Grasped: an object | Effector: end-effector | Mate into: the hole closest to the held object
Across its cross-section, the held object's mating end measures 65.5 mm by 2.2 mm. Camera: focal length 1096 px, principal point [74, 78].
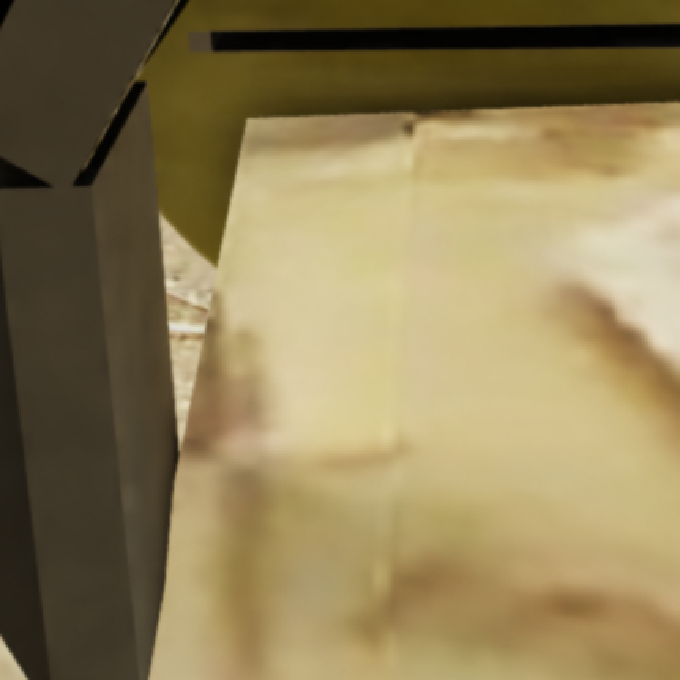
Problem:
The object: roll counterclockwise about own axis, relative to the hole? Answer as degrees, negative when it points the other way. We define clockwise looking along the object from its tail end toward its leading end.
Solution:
-2
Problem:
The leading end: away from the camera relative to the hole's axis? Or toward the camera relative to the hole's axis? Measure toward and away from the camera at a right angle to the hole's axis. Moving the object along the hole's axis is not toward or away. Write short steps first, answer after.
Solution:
Leading end at [501, 114], hole at [468, 38]
Gap along the axis ≈ 7.9 mm
Pushed straight in, it lands at [501, 86]
Its miss has a component of 46.6 px away from the camera
Scale that way ≈ 7.23 px/mm
Offset = 46.6 / 7.23 = 6.4 mm
Answer: Away
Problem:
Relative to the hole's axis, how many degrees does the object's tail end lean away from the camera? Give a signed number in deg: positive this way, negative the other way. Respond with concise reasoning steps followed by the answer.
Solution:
Leading end at [501, 114]
50 mm back along its center line: [600, 447]
If it were straight, that would be at [496, 388]
The difference has a component of 52.3 px away from the camera
At about 9.49 px/mm, that's 52.3 / 9.49 = 5.5 mm
Its tail end leans asin(5.5 / 50) = 6° that way, so its leading end points toward the camera
Answer: 6
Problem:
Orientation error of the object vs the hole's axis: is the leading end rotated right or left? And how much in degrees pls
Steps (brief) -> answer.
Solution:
Leading end at [501, 114]
50 mm back along its center line: [600, 447]
If it were straight, that would be at [496, 388]
The difference has a component of 109.1 px right
At about 13.34 px/mm, that's 109.1 / 13.34 = 8.2 mm
Its tail end leans asin(8.2 / 50) = 9° that way, so its leading end points left
Answer: Left, 9°
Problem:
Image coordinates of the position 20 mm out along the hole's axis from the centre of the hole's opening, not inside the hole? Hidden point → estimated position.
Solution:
[462, 109]
